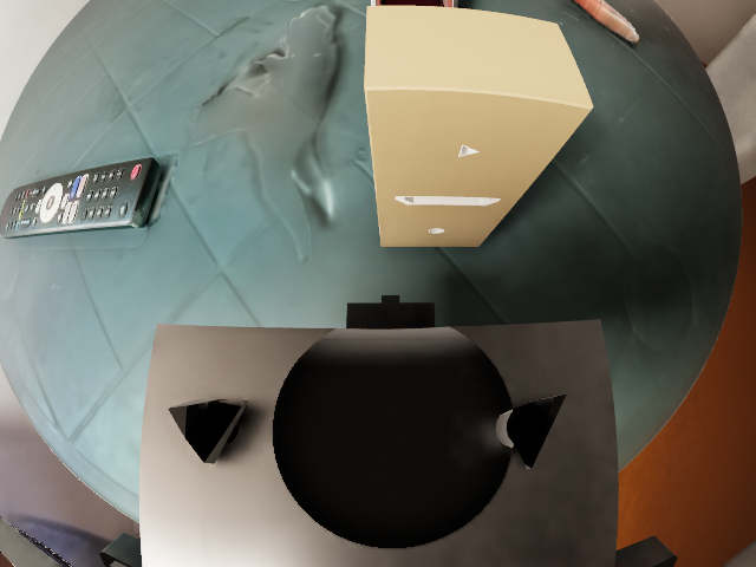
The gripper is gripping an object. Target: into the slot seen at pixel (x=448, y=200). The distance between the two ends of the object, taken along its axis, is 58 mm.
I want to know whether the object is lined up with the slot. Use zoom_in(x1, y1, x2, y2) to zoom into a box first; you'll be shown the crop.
zoom_in(250, 120, 600, 470)
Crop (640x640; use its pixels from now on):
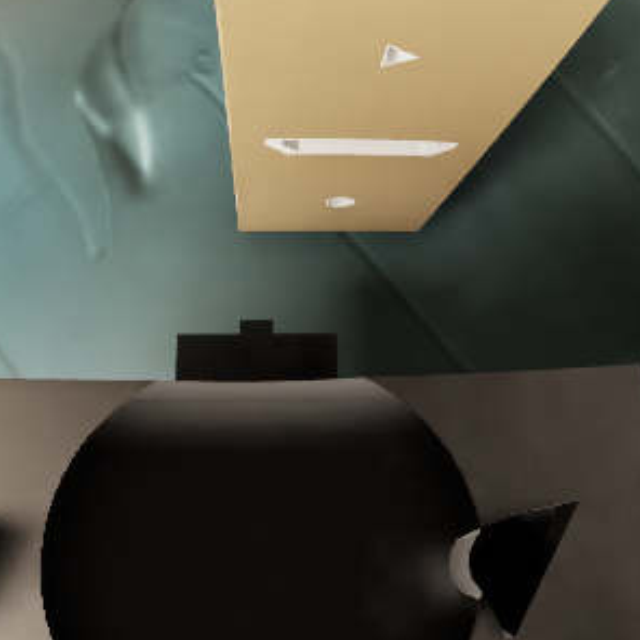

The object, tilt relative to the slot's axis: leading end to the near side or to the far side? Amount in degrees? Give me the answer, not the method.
10 degrees to the far side

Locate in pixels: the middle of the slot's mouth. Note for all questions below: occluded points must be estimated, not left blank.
(361, 147)

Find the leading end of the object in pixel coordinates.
(256, 321)

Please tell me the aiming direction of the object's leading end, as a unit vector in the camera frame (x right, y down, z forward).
[0.01, -0.94, 0.34]

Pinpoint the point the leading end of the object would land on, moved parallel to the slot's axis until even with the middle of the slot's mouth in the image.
(255, 155)

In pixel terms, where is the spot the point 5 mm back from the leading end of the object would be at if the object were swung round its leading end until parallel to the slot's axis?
(256, 348)

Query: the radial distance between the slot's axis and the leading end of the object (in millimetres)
20.8
